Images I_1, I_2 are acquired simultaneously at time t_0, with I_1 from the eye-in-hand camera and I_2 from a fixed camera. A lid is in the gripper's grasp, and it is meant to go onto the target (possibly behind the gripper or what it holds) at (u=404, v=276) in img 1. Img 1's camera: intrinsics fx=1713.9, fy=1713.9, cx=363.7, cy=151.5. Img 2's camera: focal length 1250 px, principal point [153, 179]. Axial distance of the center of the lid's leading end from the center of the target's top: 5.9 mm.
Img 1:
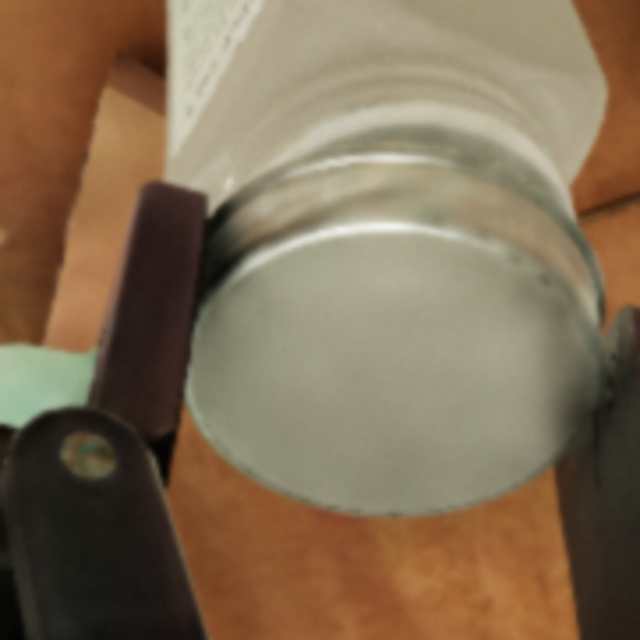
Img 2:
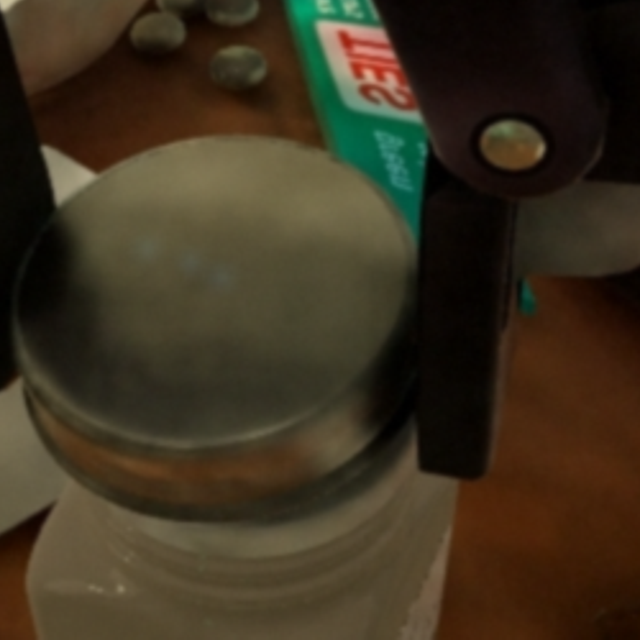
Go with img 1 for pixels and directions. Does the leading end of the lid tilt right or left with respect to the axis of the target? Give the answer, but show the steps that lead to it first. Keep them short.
Leading end at [391, 306]
10 mm back along its center line: [389, 374]
If it were straight, that would be at [401, 365]
The difference has a component of 12.5 px left
At about 9.95 px/mm, that's 12.5 / 9.95 = 1.3 mm
Its back end leans asin(1.3 / 10) = 7° that way, so its leading end points right
Final answer: right
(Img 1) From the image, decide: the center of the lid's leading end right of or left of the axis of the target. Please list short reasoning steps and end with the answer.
Leading end at [391, 306], target at [404, 276]
Gap along the axis ≈ 5.9 mm
Pushed straight on, it lands at [386, 273]
Its miss has a component of 16.7 px left
Scale that way ≈ 9.23 px/mm
Offset = 16.7 / 9.23 = 1.8 mm
Final answer: left
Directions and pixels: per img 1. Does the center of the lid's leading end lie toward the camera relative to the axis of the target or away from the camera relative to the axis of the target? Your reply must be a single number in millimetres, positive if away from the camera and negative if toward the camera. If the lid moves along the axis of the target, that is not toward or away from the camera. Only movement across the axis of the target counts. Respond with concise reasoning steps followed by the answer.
Img 1: leading end at [391, 306], target at [404, 276]
Img 2: leading end at [223, 341], target at [242, 381]
Let g be the gap along the axis, d the offset away from img 1's camera, and s the offset to the right in img 1
s ≈ -1.8 mm
In img 1 it looks 2.8 mm out along the axis: 0.59 g + 0.81 d + 0.01 s = 2.8
In img 2 it looks 4.4 mm out along the axis: 0.68 g - 0.72 d + 0.11 s = 4.4
Solving: g = 5.9 mm, d = -0.8 mm
Final answer: -0.8
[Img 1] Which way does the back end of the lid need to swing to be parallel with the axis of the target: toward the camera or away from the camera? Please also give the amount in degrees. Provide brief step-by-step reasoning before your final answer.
If it were straight, the lid would be seen about 37° from end-on
It's seen about 43° from end-on
Its back end leans 43 - 37 = 6° away from the camera, so its leading end points toward the camera
Final answer: 6° toward
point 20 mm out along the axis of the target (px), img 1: [424, 395]
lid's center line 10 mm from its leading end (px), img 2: [209, 281]
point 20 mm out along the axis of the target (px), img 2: [237, 245]
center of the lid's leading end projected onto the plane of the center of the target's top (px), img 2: [225, 378]
